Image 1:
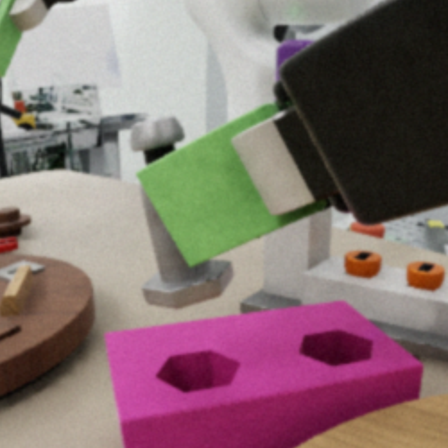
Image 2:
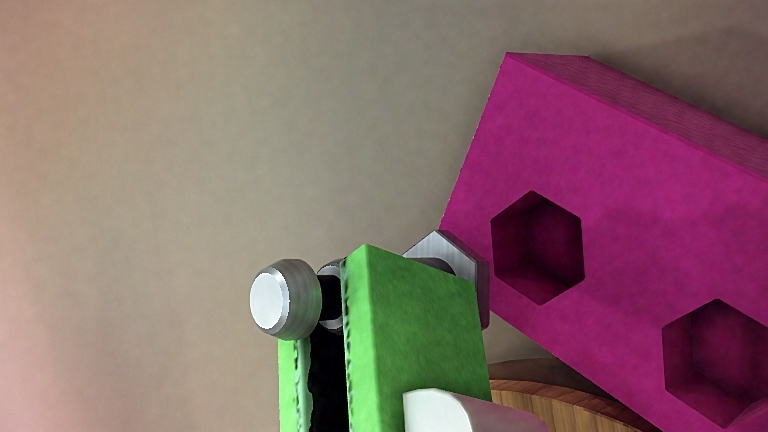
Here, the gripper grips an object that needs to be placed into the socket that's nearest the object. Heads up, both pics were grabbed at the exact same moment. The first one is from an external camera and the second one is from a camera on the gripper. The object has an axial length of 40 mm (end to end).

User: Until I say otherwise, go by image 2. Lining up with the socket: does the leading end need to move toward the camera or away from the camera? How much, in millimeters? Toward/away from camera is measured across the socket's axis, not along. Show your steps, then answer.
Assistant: Image 2: leading end at [451, 291], socket at [535, 248]
Image 1: leading end at [191, 292], socket at [198, 369]
Let g be the gap along the axis, d the offset away from image 2's camera, and s the offset downward in image 2
s ≈ 2.6 mm
In image 2 it looks 16.4 mm out along the axis: 0.51 g + 0.86 d - 0.01 s = 16.4
In image 1 it looks 17.8 mm out along the axis: 0.88 g - 0.41 d - 0.26 s = 17.8
Solving: g = 23.4 mm, d = 5.2 mm
Answer: Toward, 5.2 mm
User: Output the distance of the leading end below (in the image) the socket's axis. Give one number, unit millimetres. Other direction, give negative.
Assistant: 2.6
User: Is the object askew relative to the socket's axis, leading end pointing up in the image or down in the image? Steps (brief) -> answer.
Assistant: Leading end at [451, 291]
30 mm back along its center line: [321, 297]
If it were straight, that would be at [337, 330]
The difference has a component of 35.8 px up in the image
At about 6.64 px/mm, that's 35.8 / 6.64 = 5.4 mm
Its tail end leans asin(5.4 / 30) = 10° that way, so its leading end points down in the image
Answer: Down
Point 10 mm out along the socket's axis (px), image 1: [195, 334]
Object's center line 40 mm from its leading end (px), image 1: [153, 120]
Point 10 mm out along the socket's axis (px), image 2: [509, 256]
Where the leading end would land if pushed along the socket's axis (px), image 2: [518, 268]
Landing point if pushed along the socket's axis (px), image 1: [197, 381]
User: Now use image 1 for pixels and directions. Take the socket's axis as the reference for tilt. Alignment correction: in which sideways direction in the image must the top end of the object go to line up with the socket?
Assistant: Right
